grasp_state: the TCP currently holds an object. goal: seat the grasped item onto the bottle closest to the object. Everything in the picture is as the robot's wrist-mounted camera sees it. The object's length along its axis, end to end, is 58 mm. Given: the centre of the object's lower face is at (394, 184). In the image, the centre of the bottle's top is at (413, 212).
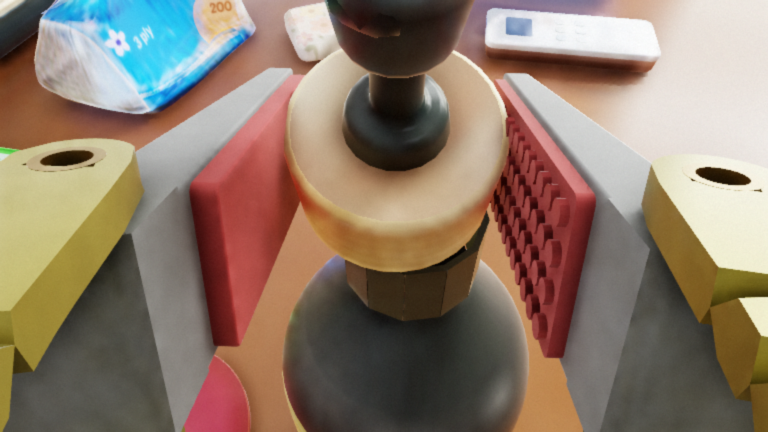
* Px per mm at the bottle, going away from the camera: 3.6
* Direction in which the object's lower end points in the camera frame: [0.01, 0.39, 0.92]
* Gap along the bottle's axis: 8.4 mm
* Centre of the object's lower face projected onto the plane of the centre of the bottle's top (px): (394, 211)
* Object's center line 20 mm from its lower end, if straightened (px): (396, 104)

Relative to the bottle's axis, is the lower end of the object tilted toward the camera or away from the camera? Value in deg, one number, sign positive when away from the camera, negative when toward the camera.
+16

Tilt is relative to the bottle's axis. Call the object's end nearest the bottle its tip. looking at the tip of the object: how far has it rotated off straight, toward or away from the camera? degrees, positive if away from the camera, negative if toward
+16°

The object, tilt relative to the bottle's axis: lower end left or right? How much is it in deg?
1° left
